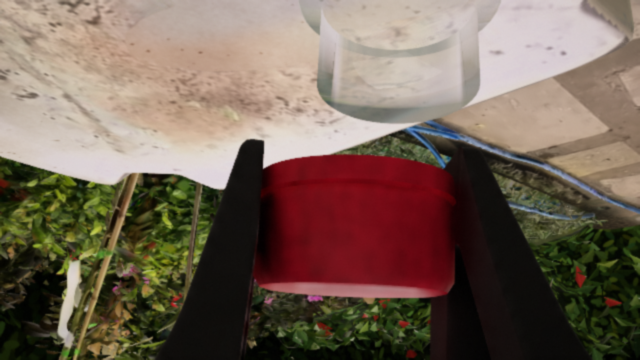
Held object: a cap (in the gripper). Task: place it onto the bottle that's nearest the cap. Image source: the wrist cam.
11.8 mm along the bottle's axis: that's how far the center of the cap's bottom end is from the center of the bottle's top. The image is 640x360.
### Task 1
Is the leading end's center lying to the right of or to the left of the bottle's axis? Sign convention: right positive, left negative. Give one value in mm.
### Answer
-6.3

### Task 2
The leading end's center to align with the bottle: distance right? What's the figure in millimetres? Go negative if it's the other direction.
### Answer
6.3

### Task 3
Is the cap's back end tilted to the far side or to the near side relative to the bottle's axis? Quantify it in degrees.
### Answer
far side, 7°

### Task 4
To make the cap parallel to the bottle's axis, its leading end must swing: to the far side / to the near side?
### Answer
far side

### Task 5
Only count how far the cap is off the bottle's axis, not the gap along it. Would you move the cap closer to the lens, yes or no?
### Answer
Yes

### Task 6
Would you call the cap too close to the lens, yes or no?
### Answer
No

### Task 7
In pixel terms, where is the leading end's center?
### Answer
(355, 181)

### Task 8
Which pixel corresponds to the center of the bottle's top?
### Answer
(397, 88)

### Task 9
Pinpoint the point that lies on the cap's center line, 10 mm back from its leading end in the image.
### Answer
(353, 241)

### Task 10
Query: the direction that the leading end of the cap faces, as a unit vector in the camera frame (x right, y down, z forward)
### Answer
[0.04, -0.97, 0.24]

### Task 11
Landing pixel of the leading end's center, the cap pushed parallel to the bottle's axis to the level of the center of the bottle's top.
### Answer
(357, 116)

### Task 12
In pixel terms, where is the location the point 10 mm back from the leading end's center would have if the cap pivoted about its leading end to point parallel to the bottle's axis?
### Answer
(353, 240)
